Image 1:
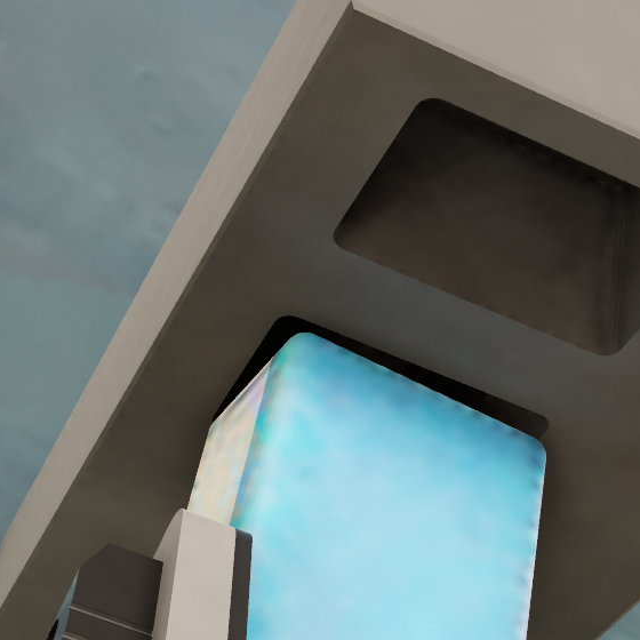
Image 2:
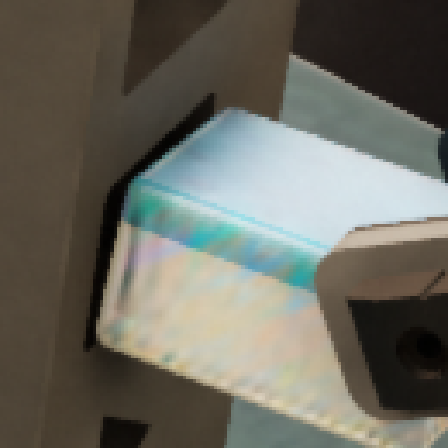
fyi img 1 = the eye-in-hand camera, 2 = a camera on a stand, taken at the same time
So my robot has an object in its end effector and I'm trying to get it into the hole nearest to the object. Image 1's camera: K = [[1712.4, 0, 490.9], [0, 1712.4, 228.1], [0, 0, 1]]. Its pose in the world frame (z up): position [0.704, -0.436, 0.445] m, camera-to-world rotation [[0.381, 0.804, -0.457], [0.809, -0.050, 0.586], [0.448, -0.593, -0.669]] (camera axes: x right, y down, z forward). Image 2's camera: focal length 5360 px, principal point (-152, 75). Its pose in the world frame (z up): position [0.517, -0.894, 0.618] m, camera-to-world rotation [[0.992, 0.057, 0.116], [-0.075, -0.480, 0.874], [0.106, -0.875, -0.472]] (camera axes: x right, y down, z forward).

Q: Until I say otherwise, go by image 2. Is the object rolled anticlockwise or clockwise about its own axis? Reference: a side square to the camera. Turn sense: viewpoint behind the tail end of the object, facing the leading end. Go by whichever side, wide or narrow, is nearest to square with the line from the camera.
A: Anticlockwise
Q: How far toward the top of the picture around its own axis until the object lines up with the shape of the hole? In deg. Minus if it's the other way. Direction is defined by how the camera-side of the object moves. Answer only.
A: -5
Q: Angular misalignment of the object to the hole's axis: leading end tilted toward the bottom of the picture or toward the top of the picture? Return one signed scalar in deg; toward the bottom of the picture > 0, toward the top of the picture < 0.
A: -1
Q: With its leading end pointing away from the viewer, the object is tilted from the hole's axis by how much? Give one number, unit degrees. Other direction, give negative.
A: -1
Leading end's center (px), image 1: (379, 429)
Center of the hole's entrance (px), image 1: (378, 423)
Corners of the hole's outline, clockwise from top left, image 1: (282, 310), (555, 420), (462, 522), (206, 425)
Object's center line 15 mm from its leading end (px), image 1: (356, 545)
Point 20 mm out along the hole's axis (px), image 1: (348, 577)
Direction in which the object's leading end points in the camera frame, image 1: [0.11, -0.73, 0.68]
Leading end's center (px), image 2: (158, 220)
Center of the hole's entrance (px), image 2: (150, 220)
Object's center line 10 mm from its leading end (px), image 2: (232, 248)
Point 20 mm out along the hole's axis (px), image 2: (300, 272)
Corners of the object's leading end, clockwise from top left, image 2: (124, 178), (226, 99), (190, 260), (88, 344)
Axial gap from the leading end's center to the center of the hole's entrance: 0.9 mm
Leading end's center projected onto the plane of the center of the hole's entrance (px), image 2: (151, 218)
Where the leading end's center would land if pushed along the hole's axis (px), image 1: (380, 422)
